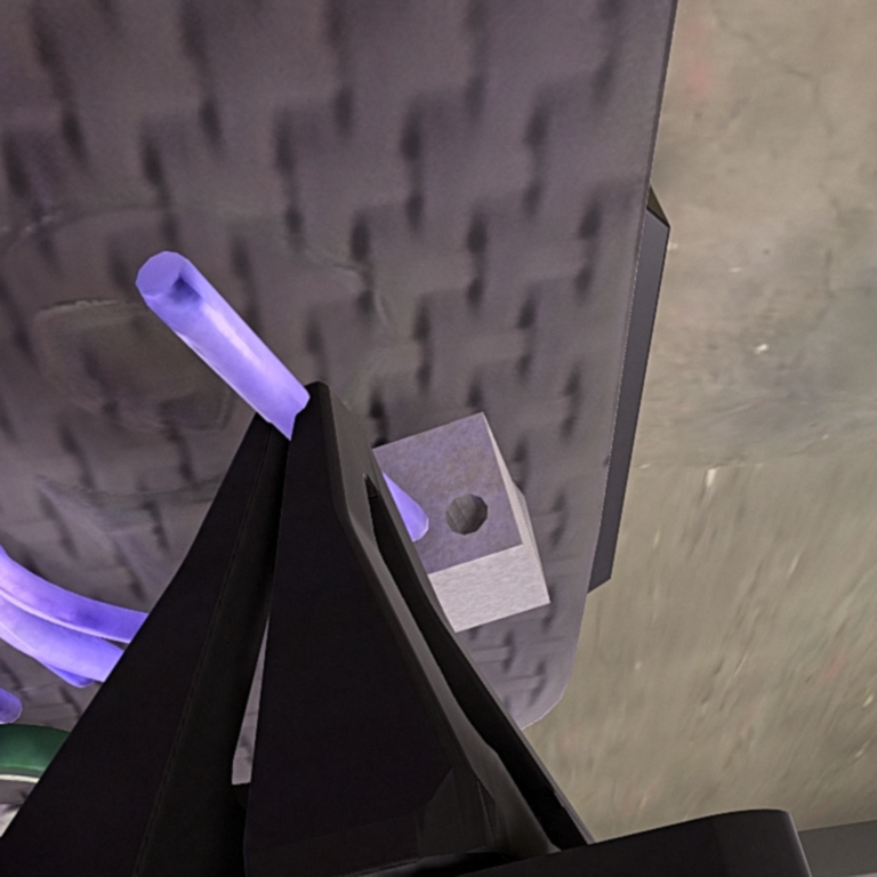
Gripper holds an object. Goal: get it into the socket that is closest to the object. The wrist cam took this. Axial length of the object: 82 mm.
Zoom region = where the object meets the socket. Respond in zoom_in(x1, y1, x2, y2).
zoom_in(310, 410, 550, 650)
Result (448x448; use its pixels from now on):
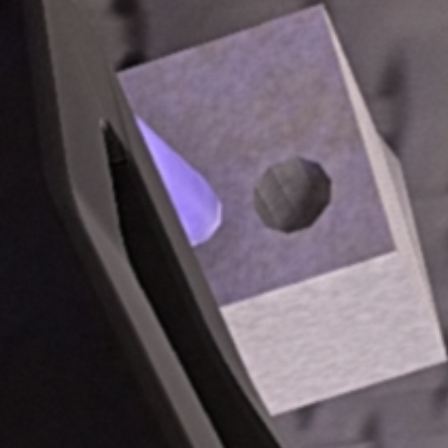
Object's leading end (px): (195, 219)
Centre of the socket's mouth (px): (292, 194)
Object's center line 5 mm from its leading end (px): (176, 201)
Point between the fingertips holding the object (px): (3, 4)
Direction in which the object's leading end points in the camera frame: [0.33, 0.42, 0.84]
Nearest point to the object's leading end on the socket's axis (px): (282, 176)
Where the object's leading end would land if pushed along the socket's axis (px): (207, 236)
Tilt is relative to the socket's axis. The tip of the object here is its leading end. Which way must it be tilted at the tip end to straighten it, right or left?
left
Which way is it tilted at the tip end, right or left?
right
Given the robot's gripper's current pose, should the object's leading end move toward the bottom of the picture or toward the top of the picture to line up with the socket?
Up
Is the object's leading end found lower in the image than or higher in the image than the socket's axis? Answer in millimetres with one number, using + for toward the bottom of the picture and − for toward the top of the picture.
4
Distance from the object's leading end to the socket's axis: 9 mm
